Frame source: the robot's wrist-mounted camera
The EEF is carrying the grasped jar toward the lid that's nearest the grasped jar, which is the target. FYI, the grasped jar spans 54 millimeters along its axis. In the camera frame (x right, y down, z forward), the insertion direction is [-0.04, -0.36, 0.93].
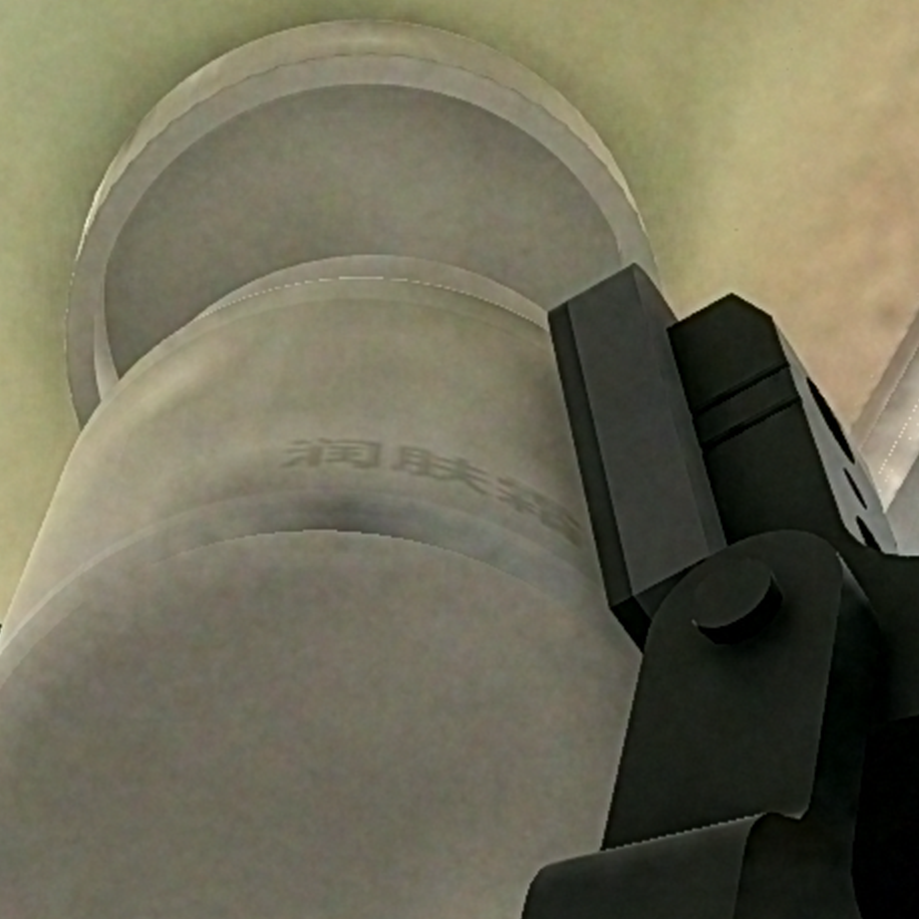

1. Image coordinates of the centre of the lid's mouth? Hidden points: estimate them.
(367, 349)
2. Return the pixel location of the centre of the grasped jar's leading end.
(378, 508)
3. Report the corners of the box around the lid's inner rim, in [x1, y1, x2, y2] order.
[92, 81, 640, 599]
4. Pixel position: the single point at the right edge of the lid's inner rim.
(640, 334)
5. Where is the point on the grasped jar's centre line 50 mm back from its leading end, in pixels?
(334, 847)
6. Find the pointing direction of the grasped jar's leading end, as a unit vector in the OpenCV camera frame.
[0.03, -0.39, 0.92]
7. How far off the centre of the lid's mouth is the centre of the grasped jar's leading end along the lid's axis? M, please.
0.0046 m
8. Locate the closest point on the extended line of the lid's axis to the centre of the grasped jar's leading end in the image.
(368, 369)
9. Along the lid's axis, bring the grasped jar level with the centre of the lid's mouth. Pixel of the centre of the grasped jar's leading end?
(377, 486)
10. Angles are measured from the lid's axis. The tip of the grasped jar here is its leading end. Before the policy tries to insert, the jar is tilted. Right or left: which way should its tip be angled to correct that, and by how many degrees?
Left, 4 degrees
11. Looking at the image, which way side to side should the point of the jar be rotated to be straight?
Left
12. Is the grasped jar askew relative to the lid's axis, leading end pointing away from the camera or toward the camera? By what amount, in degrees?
Toward, 2°
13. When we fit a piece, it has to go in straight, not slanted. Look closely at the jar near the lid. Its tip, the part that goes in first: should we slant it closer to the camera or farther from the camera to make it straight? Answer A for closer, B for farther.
B
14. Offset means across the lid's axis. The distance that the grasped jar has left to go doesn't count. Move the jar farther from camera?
No
